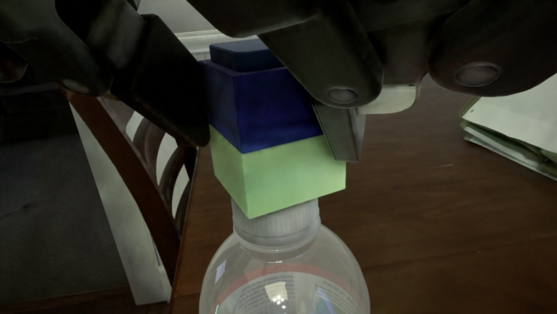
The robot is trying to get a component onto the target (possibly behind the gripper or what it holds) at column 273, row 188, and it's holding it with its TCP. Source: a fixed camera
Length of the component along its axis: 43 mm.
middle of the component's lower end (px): [276, 181]
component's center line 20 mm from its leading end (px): [272, 122]
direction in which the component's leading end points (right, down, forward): [0.06, 0.91, 0.40]
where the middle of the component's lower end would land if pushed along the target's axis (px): [276, 184]
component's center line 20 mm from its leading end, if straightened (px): [270, 123]

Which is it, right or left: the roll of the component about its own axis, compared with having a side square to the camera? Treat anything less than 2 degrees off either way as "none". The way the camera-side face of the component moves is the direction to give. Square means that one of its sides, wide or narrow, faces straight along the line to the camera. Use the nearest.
right

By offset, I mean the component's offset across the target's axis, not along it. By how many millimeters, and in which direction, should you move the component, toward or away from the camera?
2.1 mm toward the camera

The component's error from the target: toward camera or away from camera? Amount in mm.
Away from camera, 2.1 mm.

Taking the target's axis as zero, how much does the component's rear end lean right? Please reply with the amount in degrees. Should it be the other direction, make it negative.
1

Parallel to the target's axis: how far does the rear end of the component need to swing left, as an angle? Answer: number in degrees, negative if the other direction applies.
1

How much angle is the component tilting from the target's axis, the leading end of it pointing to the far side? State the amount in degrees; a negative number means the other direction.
-1
